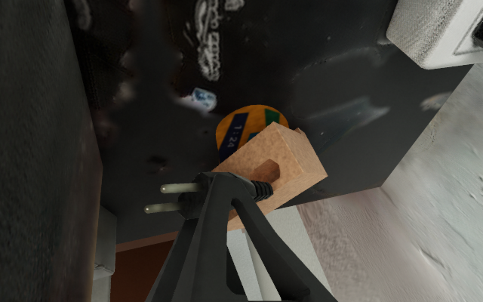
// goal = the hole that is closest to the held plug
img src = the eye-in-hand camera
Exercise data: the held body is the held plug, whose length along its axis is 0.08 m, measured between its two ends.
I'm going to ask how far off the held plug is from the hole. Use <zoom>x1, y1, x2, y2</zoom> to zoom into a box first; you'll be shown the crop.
<zoom>120, 70, 340, 290</zoom>
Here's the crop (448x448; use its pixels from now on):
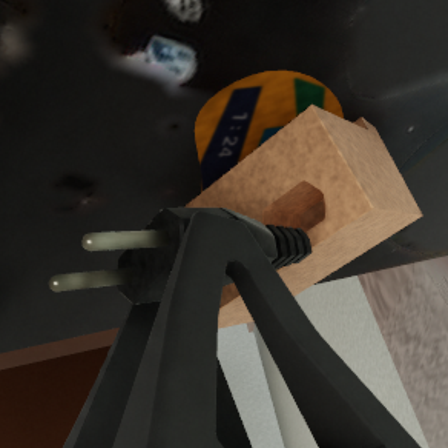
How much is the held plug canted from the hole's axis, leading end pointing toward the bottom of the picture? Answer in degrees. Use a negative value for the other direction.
-4
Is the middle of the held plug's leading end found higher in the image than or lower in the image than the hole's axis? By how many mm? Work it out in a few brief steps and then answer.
Leading end at [299, 245], hole at [292, 214]
Gap along the axis ≈ 1.6 mm
Pushed straight in, it lands at [301, 245]
Its miss has a component of 30.6 px toward the bottom of the picture
Scale that way ≈ 3.06 px/mm
Offset = 30.6 / 3.06 = 10.0 mm
=> 10.0 mm lower
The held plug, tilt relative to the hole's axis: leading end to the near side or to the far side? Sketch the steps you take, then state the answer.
Leading end at [299, 245]
50 mm back along its center line: [174, 255]
If it were straight, that would be at [204, 245]
The difference has a component of 32.3 px to the far side
At about 3.01 px/mm, that's 32.3 / 3.01 = 10.7 mm
Its back end leans asin(10.7 / 50) = 12° that way, so its leading end points to the near side
=> near side
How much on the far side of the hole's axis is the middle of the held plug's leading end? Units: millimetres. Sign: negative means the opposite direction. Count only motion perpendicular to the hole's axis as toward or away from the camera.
-3.8
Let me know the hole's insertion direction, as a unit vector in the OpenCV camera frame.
[0.56, 0.12, 0.82]
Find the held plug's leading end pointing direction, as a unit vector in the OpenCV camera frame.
[0.72, 0.05, 0.69]
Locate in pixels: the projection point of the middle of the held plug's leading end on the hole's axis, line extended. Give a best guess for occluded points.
[290, 214]
